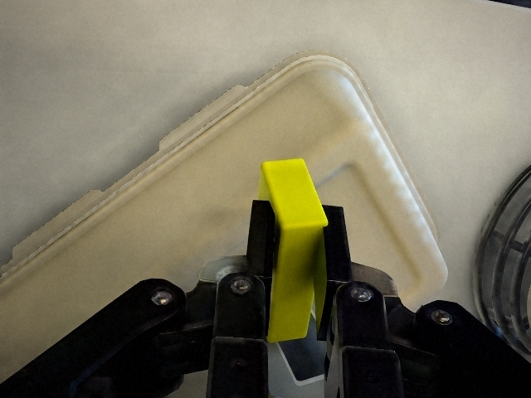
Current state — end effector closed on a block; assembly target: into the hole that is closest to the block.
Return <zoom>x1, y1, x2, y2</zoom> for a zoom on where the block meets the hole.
<zoom>90, 88, 400, 398</zoom>
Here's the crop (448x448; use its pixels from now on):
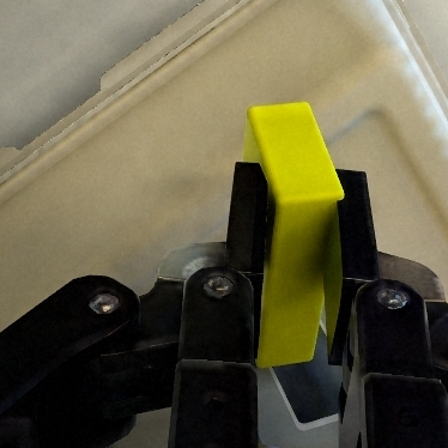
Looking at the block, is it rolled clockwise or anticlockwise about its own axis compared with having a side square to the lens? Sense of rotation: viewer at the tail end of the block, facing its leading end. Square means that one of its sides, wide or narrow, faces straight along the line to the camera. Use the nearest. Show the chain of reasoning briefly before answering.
Across its leading end, its midline runs from (244, 321) to (298, 313)
Square to the camera, that would run from (243, 313) to (299, 321)
So it's rolled about 19° anticlockwise
Final answer: Anticlockwise
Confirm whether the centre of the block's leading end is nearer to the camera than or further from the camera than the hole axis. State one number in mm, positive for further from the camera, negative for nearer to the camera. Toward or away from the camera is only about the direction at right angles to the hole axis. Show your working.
Leading end at (271, 317), hole at (305, 362)
Gap along the axis ≈ 2.3 mm
Pushed straight in, it lands at (270, 323)
Its miss has a component of 32.4 px further from the camera
Scale that way ≈ 3.23 px/mm
Offset = 32.4 / 3.23 = 10.0 mm
Final answer: 10.0
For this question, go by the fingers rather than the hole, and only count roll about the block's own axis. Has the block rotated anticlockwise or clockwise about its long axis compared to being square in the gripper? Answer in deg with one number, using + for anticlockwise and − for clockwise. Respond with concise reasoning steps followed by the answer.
Across its leading end, its midline runs from (244, 321) to (298, 313)
Square in the fingers, that would run from (243, 315) to (299, 319)
So it's rolled about 15° anticlockwise
Final answer: 15
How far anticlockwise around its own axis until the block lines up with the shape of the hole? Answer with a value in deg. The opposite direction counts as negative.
9
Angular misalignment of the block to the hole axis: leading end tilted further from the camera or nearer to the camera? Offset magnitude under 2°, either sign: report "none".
Further
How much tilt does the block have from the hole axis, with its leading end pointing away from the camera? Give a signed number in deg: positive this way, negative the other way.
3
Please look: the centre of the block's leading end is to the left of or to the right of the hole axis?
Left
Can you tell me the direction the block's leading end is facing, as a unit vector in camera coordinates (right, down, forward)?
[-0.07, 0.72, 0.69]
